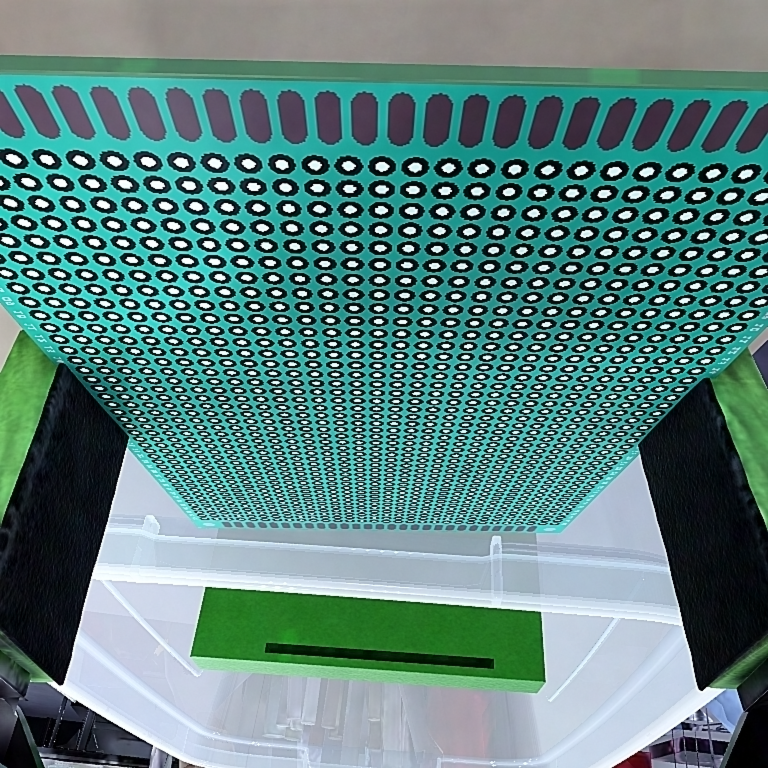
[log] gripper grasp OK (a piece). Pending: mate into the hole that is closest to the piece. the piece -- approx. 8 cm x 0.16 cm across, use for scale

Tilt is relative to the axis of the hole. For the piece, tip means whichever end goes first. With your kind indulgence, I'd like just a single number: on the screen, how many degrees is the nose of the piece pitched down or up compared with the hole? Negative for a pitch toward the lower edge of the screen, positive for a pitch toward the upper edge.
+10.1°
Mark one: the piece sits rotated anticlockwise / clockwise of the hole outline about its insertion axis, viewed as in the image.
anticlockwise
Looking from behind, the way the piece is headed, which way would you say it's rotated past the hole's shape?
Counterclockwise.
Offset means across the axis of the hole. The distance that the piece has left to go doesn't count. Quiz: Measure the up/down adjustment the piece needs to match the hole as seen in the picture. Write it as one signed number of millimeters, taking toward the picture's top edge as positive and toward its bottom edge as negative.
+3 mm
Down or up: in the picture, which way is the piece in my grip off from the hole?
down
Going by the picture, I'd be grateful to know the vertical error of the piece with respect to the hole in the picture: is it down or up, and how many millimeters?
Down, 3 mm
